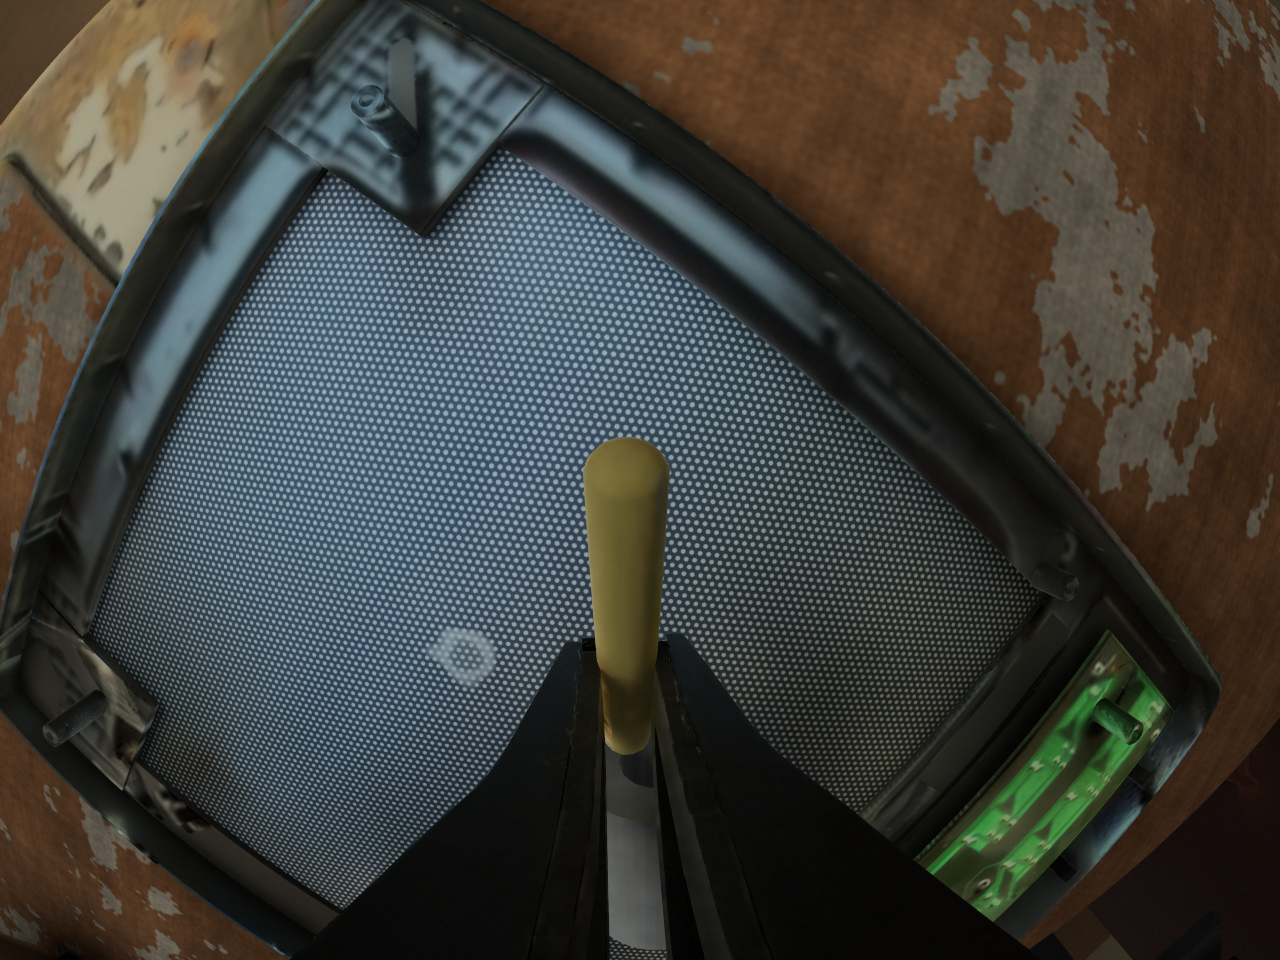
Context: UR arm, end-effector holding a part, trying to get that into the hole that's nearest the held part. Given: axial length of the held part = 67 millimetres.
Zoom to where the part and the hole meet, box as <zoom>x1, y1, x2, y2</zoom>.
<zoom>480, 510, 790, 820</zoom>
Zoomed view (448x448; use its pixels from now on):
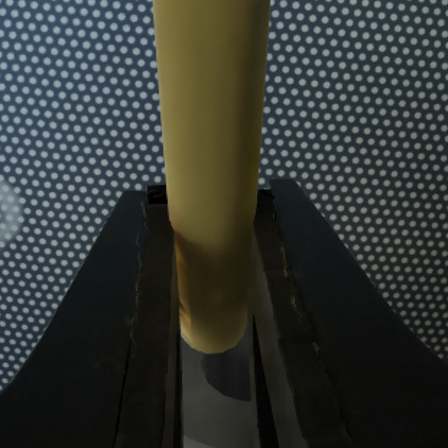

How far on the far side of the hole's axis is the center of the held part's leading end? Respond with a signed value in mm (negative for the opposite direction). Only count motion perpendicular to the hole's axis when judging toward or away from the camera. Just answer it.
0.2

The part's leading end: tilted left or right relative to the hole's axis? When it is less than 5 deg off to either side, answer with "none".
none

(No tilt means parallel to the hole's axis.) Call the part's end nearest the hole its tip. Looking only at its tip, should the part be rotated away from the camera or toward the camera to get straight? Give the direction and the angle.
Toward the camera, 24°

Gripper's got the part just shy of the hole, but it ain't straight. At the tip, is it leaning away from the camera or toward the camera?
Away

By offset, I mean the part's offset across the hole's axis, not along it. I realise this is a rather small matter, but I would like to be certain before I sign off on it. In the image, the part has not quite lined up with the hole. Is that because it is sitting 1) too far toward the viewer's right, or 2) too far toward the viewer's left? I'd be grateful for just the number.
2

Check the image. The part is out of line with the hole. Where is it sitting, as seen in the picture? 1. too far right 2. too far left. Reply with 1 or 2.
2
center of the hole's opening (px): [252, 362]
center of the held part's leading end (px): [212, 328]
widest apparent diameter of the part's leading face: 61 px
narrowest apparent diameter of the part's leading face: 55 px
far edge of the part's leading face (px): [212, 301]
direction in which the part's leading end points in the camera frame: [-0.01, 0.69, 0.72]
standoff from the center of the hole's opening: 5.9 mm
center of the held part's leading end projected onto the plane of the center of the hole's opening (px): [213, 361]
